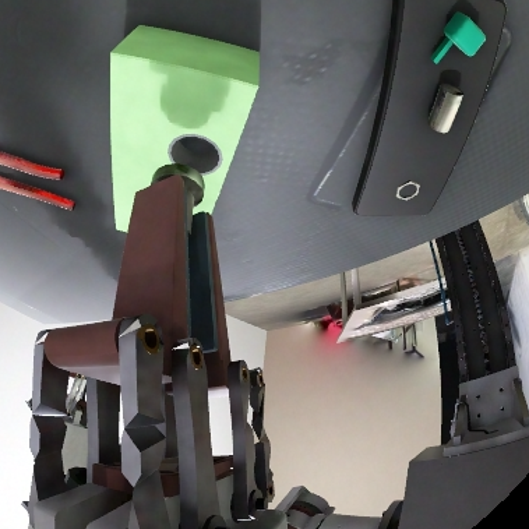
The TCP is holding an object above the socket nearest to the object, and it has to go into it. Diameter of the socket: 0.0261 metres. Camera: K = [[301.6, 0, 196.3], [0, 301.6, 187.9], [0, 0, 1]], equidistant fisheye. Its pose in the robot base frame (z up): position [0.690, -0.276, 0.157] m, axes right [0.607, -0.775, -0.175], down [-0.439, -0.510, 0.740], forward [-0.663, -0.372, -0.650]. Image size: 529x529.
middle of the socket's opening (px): [194, 155]
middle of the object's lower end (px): [178, 182]
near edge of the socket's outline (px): [200, 137]
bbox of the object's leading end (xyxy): [152, 163, 204, 200]
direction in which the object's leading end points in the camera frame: [0.08, -0.74, 0.67]
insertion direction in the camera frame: [0.17, -0.74, 0.65]
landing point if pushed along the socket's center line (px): [190, 143]
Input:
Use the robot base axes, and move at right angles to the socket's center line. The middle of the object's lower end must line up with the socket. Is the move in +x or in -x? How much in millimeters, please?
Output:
5.0 mm -x
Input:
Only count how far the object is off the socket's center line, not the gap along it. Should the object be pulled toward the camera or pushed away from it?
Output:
pushed
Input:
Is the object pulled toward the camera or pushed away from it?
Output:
pulled
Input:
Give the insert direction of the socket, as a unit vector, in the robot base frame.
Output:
[0.00, 0.00, -1.00]
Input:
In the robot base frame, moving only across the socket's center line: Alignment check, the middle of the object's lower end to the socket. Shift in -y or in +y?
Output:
-y
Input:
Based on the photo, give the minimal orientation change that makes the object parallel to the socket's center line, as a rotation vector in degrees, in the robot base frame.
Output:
[-4, -4, 0]
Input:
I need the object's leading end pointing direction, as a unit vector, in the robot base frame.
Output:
[-0.07, 0.06, -1.00]
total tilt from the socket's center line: 5°
